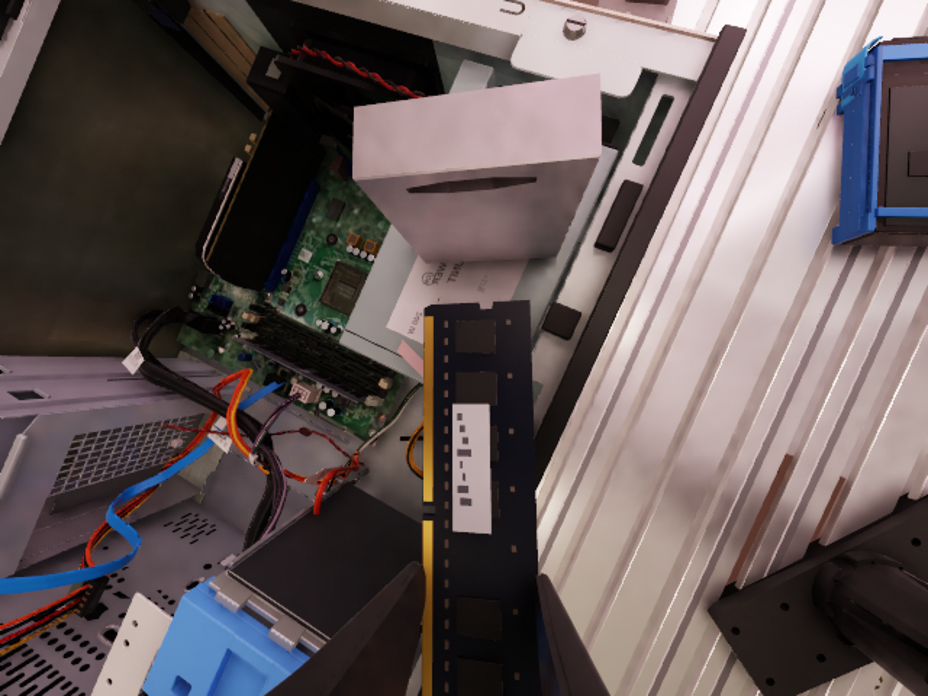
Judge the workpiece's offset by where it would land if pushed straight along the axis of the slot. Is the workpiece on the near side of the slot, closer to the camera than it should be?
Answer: No
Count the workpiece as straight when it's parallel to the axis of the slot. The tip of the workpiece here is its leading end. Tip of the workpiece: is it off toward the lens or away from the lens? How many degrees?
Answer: Away from the lens, 2.9°
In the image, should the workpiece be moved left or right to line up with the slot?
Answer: Left
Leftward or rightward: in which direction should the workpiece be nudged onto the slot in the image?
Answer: Leftward
